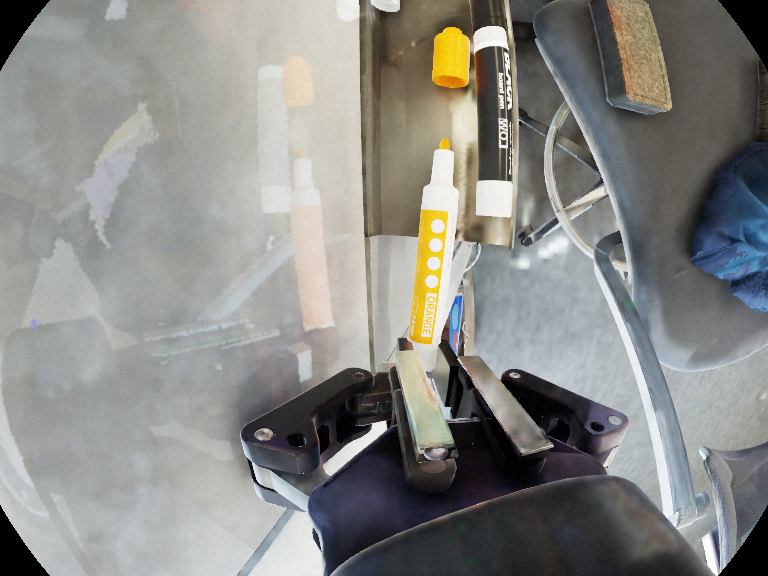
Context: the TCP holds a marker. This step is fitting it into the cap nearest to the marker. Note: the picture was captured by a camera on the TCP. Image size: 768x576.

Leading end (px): (445, 138)
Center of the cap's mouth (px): (450, 81)
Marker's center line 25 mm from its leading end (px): (441, 189)
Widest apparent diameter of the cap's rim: 28 px
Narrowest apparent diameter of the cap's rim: 10 px
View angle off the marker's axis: 74°
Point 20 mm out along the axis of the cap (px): (448, 118)
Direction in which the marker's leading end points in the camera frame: [0.08, -0.97, -0.23]
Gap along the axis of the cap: 31 mm
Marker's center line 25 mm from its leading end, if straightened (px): (441, 189)
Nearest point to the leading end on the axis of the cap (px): (446, 139)
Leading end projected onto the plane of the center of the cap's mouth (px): (448, 81)

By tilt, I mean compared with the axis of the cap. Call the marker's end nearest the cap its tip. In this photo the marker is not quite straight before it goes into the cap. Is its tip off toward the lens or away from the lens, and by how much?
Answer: Away from the lens, 5°

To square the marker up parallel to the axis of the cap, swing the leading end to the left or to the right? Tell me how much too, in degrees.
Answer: 0°
